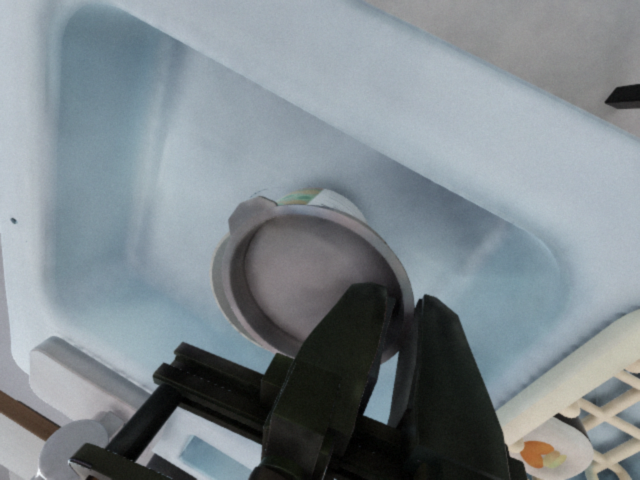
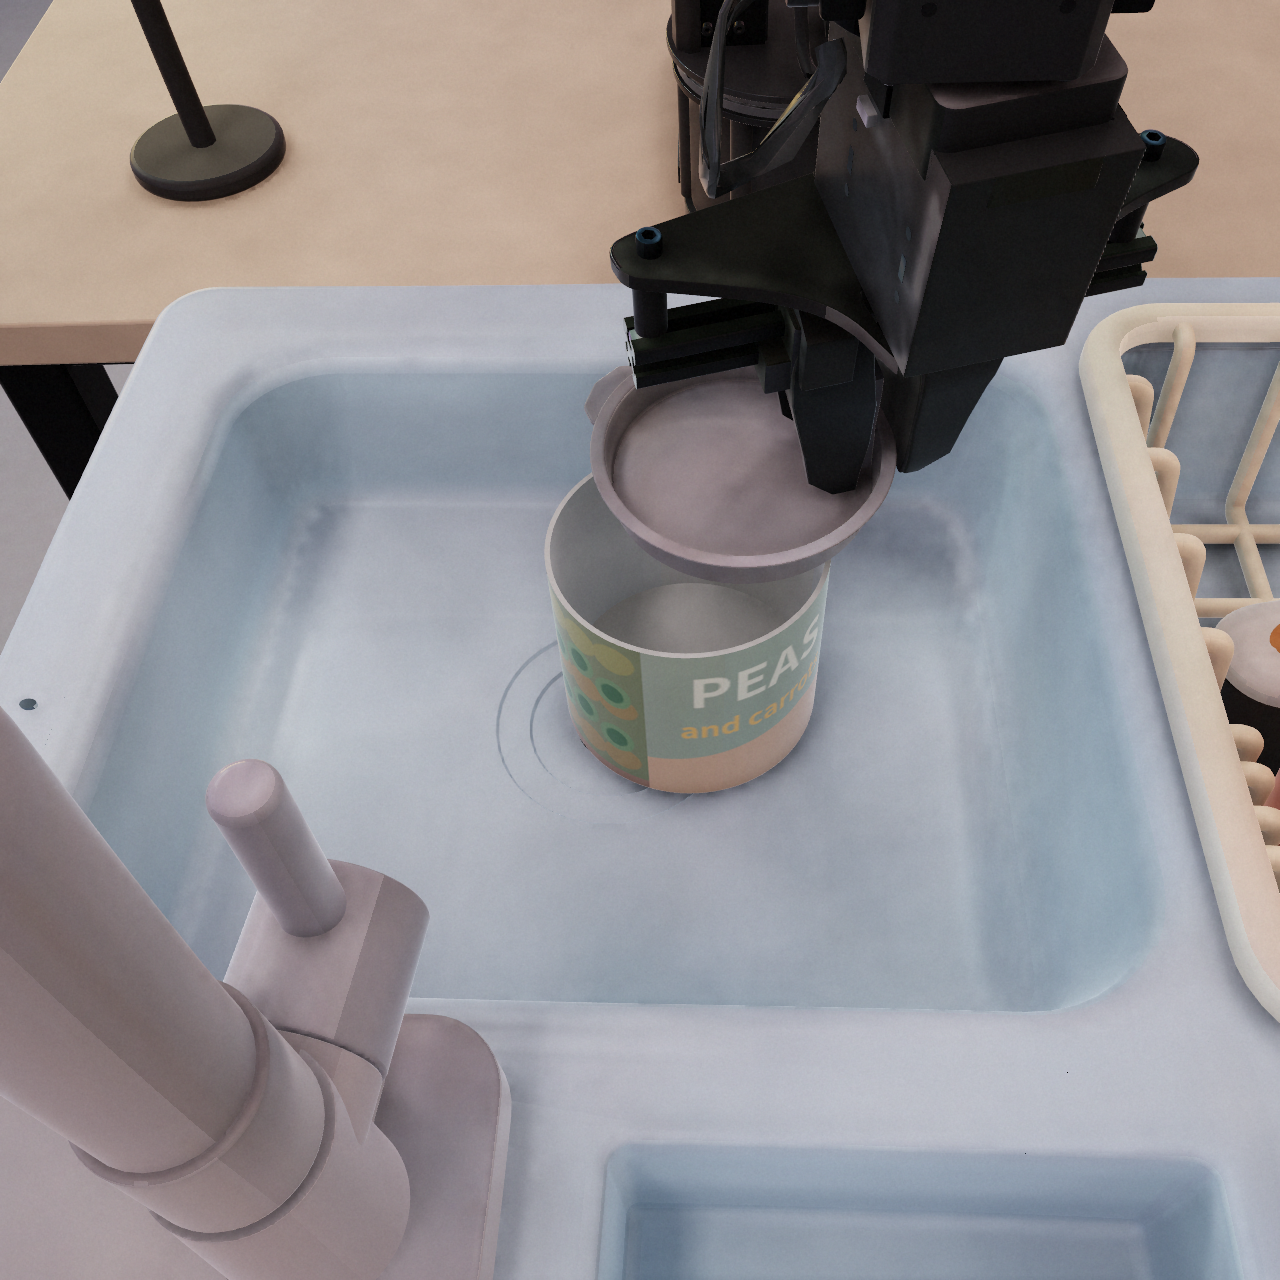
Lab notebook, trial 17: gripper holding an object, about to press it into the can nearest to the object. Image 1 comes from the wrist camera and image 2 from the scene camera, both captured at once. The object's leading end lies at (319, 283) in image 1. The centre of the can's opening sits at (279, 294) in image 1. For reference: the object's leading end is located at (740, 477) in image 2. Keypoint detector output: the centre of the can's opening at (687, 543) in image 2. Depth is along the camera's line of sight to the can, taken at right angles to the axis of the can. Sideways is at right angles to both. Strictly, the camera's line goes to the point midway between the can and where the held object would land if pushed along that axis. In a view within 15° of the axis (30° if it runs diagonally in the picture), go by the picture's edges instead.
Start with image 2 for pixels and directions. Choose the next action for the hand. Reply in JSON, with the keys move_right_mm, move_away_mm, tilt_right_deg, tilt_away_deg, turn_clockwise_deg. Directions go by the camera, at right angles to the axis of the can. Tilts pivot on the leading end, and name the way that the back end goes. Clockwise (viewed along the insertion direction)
{"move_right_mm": -11.7, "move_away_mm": -16.6, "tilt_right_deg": 0, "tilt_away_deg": 4, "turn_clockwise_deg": 0}
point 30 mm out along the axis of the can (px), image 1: (241, 345)
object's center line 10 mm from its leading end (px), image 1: (310, 299)
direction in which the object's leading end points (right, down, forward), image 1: [0.29, -0.42, 0.86]
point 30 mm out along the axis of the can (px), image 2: (685, 442)
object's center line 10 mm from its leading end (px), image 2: (742, 446)
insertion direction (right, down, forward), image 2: [0.04, 0.61, 0.79]
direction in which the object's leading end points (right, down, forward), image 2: [0.04, 0.55, 0.83]
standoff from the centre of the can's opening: 3.6 mm
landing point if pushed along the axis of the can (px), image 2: (740, 488)
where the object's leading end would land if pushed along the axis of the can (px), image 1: (322, 278)
